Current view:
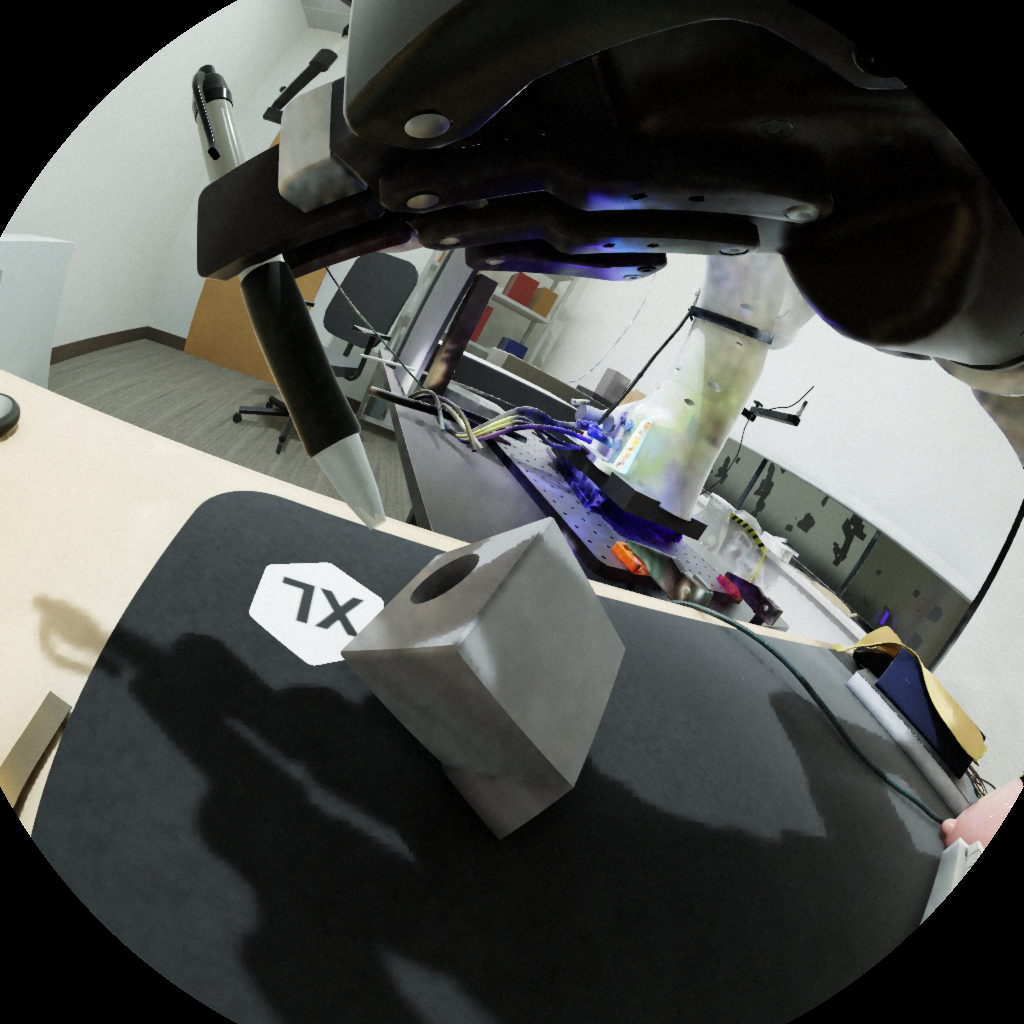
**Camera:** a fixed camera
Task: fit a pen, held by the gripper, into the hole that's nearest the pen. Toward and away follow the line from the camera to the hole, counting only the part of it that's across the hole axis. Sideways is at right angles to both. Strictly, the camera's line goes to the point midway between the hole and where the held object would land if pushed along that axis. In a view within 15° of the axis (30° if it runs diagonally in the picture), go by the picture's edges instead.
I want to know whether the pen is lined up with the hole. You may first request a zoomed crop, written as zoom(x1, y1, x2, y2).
zoom(190, 300, 630, 740)
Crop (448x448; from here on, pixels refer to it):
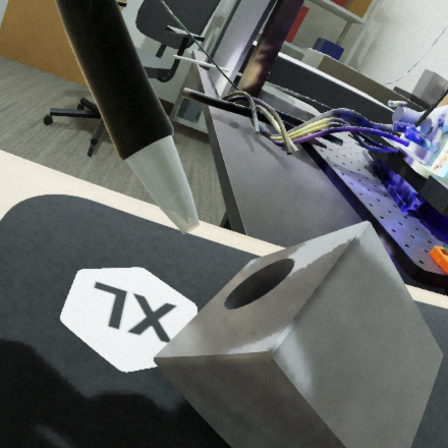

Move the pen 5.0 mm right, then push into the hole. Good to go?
Not yet. Tilt the pen's rear end 4° left and 3° farther from the camera, pivoting on its leading end. Then make that move, and push it straight in.
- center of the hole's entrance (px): (258,283)
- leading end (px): (191,229)
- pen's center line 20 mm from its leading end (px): (141,133)
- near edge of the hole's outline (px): (267,292)
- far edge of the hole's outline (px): (251,274)
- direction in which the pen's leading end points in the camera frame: [0.42, 0.87, 0.26]
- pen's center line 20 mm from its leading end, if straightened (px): (135,138)
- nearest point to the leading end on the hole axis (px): (213,214)
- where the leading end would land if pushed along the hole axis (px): (238,298)
